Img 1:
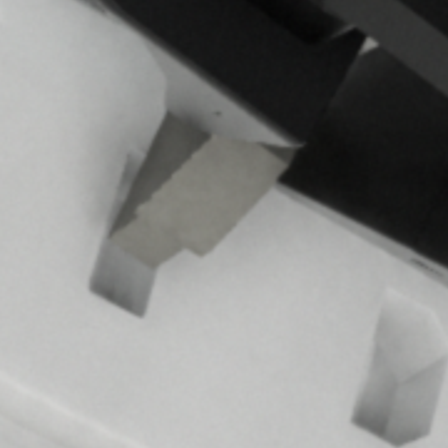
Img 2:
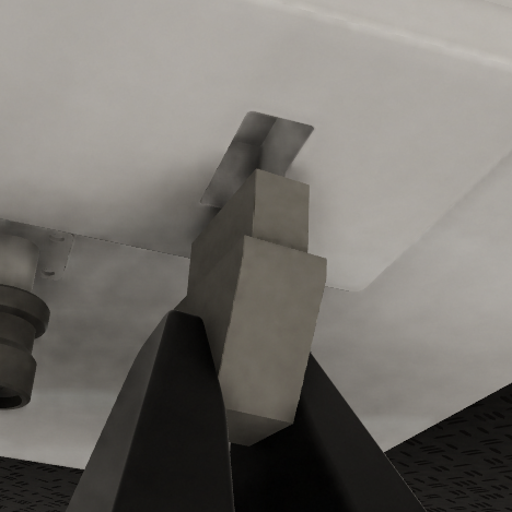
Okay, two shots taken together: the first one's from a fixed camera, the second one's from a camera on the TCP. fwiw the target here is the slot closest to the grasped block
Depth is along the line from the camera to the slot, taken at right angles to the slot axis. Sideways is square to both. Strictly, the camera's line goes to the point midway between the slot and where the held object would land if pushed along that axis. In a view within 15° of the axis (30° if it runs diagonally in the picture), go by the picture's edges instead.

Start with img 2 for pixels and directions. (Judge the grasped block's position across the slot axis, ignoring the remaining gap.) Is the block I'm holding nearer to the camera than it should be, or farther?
It's farther than it should be.
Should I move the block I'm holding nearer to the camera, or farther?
I should move it nearer.
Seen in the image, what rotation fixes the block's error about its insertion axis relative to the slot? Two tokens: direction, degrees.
anticlockwise 7
